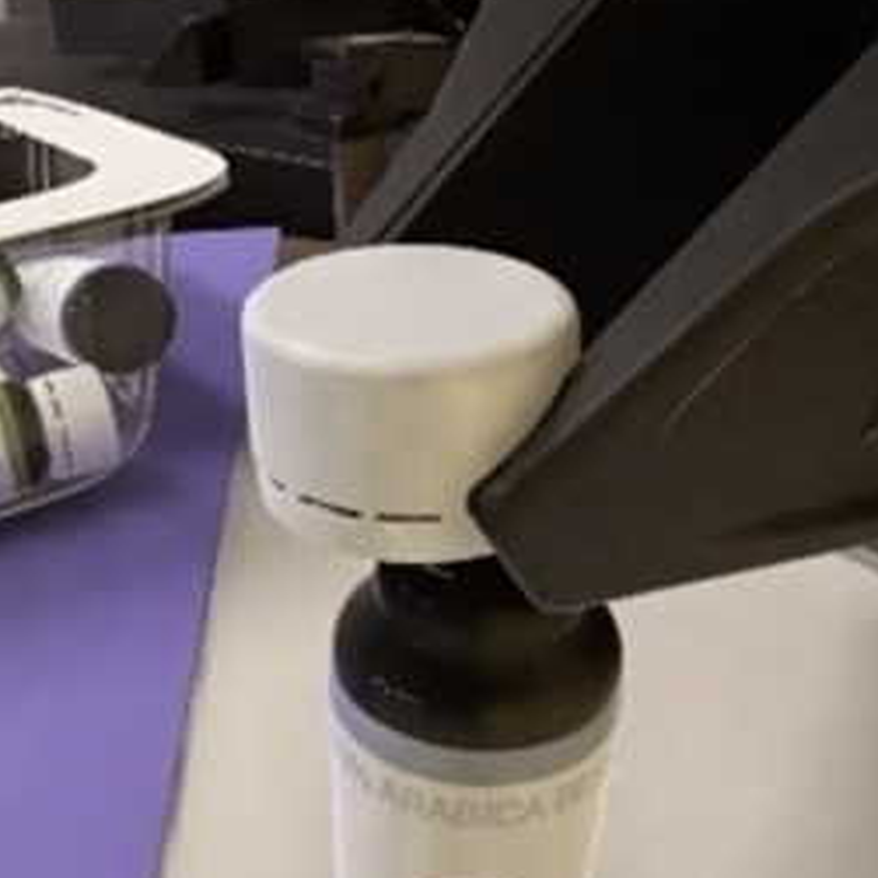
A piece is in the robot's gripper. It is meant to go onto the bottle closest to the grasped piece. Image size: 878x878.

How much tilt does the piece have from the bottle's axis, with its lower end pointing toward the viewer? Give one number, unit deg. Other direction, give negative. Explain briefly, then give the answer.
Lower end at (414, 478)
10 mm back along its center line: (410, 344)
If it were straight, that would be at (411, 344)
The difference has a component of 0.8 px toward the viewer
At about 6.02 px/mm, that's 0.8 / 6.02 = 0.1 mm
Its back end leans asin(0.1 / 10) = 1° that way, so its lower end points away from the viewer
=> -1
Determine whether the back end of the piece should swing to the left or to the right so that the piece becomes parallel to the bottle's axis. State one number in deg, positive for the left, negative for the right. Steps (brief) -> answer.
Lower end at (414, 478)
10 mm back along its center line: (410, 344)
If it were straight, that would be at (411, 344)
The difference has a component of 0.9 px to the left
At about 15.7 px/mm, that's 0.9 / 15.7 = 0.1 mm
Its back end leans asin(0.1 / 10) = 1° that way, so its lower end points to the right
=> -1
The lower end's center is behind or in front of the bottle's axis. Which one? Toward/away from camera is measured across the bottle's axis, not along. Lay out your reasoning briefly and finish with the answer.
Lower end at (414, 478), bottle at (482, 537)
Gap along the axis ≈ 7.0 mm
Pushed straight on, it lands at (414, 564)
Its miss has a component of 29.6 px toward the viewer
Scale that way ≈ 7.45 px/mm
Offset = 29.6 / 7.45 = 4.0 mm
=> in front
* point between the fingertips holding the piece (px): (384, 484)
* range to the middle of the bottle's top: 8.8 cm
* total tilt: 1°
